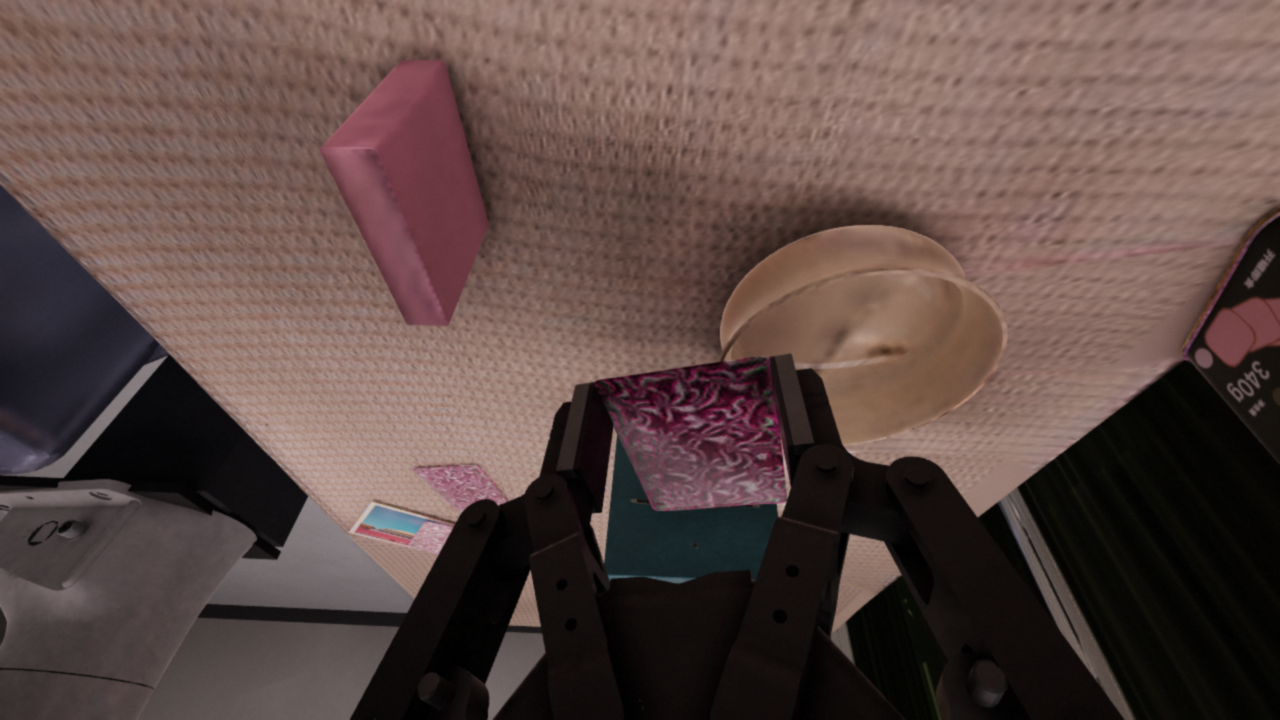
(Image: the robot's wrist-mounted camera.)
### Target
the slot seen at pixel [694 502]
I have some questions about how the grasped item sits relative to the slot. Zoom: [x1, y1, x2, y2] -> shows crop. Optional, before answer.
[530, 240, 900, 610]
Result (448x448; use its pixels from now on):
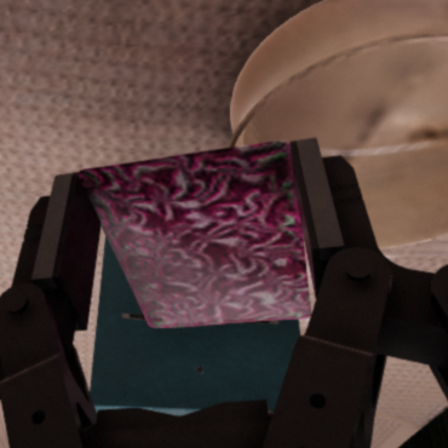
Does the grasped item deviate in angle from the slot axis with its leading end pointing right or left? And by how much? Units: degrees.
right, 11°
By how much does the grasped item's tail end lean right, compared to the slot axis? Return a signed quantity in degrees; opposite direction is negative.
-11
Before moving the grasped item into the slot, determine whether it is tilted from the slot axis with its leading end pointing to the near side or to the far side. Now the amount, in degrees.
near side, 3°
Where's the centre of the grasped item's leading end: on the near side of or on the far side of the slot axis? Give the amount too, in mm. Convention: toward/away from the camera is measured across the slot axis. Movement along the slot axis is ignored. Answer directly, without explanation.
near side, 19.4 mm
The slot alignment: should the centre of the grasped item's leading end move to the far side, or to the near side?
far side
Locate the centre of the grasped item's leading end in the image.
x=228, y=323
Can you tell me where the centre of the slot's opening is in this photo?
x=199, y=317
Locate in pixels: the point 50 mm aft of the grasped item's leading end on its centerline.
x=204, y=240
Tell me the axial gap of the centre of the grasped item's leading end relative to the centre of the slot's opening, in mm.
39.0 mm
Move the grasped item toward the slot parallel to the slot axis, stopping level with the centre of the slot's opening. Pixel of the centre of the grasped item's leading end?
x=223, y=365
